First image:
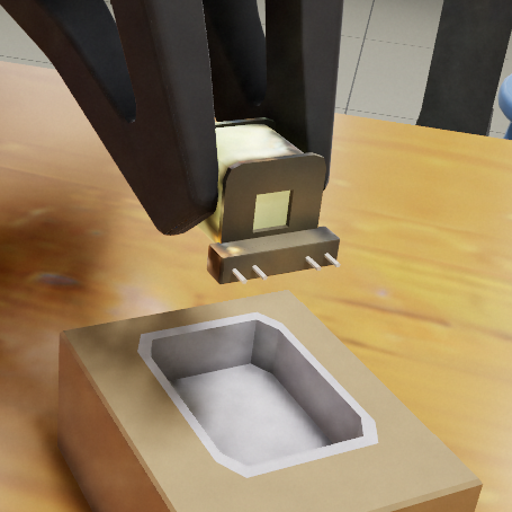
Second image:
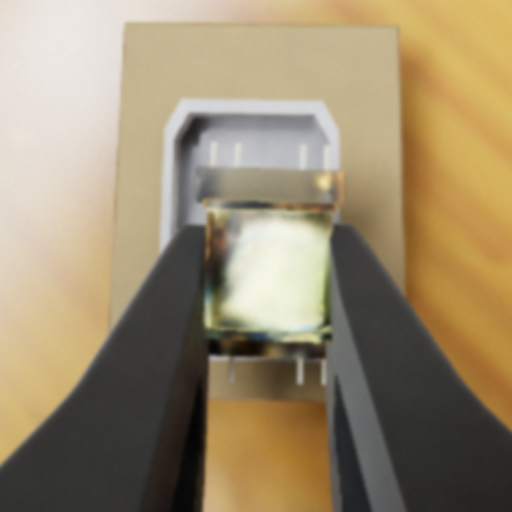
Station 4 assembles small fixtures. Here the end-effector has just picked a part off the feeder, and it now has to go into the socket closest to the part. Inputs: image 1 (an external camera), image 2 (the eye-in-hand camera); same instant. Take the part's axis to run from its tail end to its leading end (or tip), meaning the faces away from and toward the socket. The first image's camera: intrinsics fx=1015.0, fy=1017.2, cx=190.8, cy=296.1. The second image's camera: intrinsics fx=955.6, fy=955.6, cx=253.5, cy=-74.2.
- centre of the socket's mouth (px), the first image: x=252, y=385
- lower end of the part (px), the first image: x=243, y=240
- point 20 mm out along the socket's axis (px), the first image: x=269, y=264
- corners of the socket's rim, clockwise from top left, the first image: x=140, y=342, x=267, y=317, x=375, y=433, x=233, y=470
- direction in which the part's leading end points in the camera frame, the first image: [-0.07, 0.86, 0.51]
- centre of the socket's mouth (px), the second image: x=250, y=225
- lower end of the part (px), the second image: x=268, y=258
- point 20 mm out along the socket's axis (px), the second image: x=245, y=231
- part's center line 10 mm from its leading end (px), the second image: x=268, y=266
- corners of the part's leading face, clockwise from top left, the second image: x=199, y=142, x=342, y=146, x=341, y=381, x=189, y=376
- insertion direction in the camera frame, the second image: [0.02, 0.27, 0.96]
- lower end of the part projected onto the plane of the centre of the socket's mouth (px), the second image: x=269, y=247
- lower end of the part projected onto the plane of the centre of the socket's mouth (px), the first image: x=226, y=377
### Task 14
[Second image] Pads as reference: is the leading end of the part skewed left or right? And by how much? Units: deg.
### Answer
right, 0.5 degrees
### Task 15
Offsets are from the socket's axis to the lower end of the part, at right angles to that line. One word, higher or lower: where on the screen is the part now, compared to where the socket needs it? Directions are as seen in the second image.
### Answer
lower
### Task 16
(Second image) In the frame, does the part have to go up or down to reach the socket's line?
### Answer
It has to go up in the frame.
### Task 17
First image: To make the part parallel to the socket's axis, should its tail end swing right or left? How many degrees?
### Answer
right, 1.0 degrees
